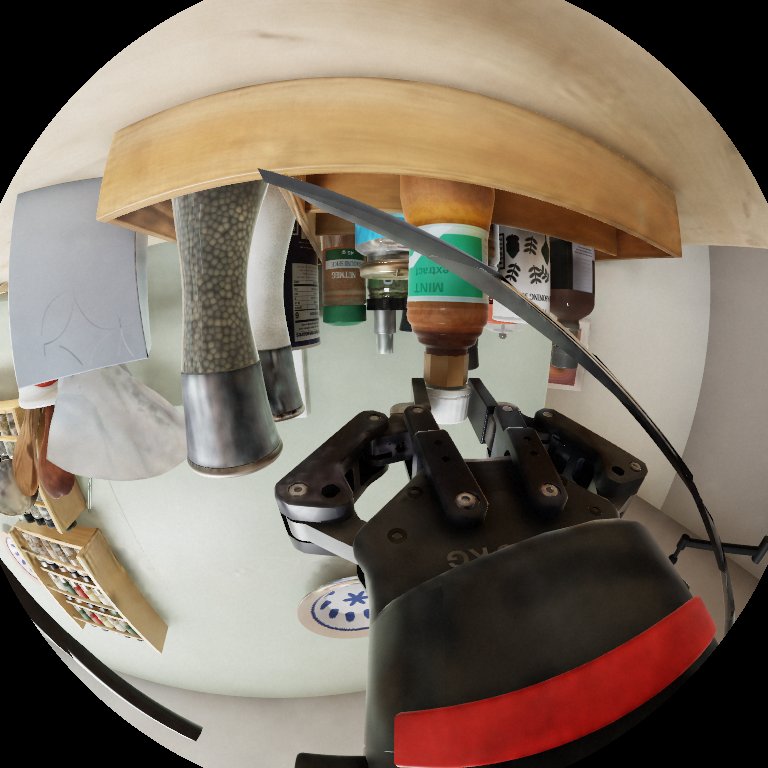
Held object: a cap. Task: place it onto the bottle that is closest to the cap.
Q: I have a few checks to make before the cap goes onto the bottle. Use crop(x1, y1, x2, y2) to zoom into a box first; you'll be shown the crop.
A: crop(410, 370, 510, 470)
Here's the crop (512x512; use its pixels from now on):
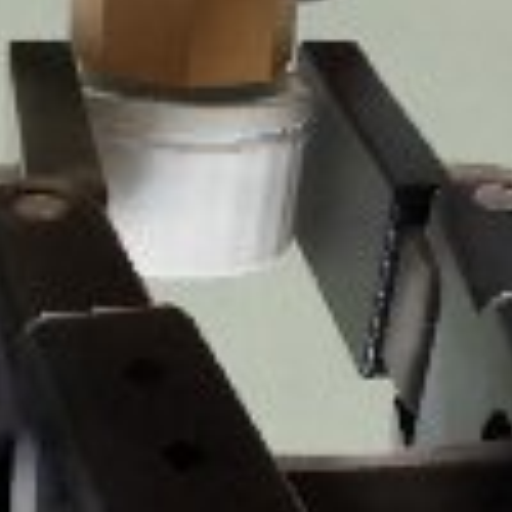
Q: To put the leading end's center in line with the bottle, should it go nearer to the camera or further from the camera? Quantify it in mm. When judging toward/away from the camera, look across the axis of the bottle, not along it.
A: Hard to tell from this view: probably between 8.0 mm nearer and 2.0 mm further. I'd look again from closer, or from another side.
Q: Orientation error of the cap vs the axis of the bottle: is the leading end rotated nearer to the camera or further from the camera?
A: further
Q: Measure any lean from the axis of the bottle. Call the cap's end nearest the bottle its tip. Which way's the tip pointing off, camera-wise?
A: Away from the camera.
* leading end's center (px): [181, 77]
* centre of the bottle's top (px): [181, 57]
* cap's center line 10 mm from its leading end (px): [176, 163]
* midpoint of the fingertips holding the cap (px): [174, 119]
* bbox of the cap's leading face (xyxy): [47, 52, 314, 106]
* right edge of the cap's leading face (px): [314, 83]
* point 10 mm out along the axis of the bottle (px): [177, 144]
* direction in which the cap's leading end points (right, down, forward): [0.01, -0.98, -0.20]
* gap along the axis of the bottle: 3.1 mm
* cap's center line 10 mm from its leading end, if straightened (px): [176, 161]
